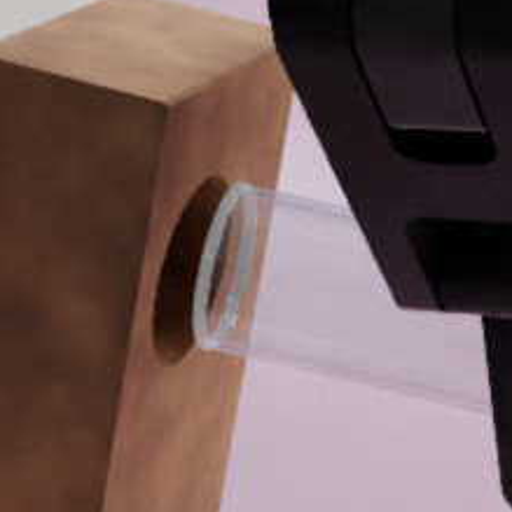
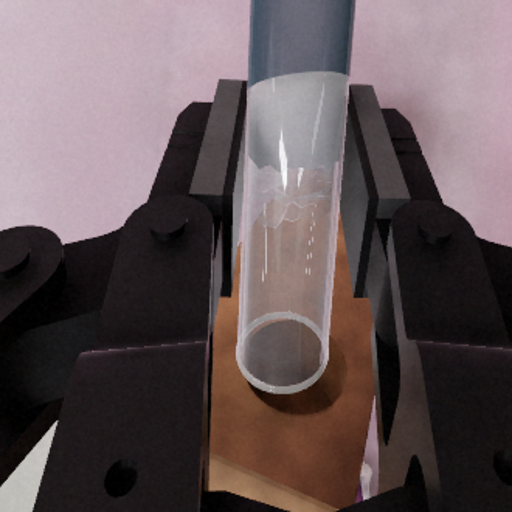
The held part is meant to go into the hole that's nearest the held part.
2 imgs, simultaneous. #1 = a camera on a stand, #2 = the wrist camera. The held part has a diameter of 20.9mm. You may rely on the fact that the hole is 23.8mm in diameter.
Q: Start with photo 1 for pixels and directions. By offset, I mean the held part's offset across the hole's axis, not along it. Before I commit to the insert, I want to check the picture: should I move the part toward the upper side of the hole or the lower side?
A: Move it toward the lower side in the picture.

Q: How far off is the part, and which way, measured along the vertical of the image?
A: 2 mm toward the top

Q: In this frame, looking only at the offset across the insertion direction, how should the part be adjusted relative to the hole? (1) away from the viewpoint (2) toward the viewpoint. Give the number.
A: 2

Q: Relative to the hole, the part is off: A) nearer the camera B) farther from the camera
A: B

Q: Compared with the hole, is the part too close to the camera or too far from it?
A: Too far

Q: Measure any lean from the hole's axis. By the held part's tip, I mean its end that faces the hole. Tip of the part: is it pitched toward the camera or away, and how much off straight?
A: Toward, 4.7°

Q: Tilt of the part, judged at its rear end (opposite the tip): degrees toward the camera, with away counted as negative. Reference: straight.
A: -4.7°

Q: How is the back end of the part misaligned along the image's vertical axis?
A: Tilted up
